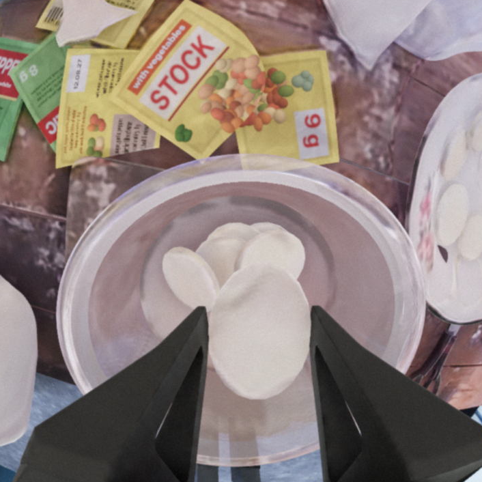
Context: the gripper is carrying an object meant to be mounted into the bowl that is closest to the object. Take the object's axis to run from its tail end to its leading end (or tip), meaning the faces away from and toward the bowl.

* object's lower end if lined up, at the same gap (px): (250, 374)
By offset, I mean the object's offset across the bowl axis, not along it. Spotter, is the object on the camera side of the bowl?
Yes
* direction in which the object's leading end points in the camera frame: [0.10, -0.24, 0.97]
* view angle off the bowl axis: 42°
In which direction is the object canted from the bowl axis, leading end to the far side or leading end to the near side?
far side
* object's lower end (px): (259, 335)
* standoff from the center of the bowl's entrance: 5.5 mm
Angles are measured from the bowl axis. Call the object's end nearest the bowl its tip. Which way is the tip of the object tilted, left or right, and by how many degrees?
Right, 10 degrees
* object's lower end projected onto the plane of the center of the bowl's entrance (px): (257, 327)
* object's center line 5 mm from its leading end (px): (258, 341)
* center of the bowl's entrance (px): (249, 366)
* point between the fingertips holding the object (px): (258, 318)
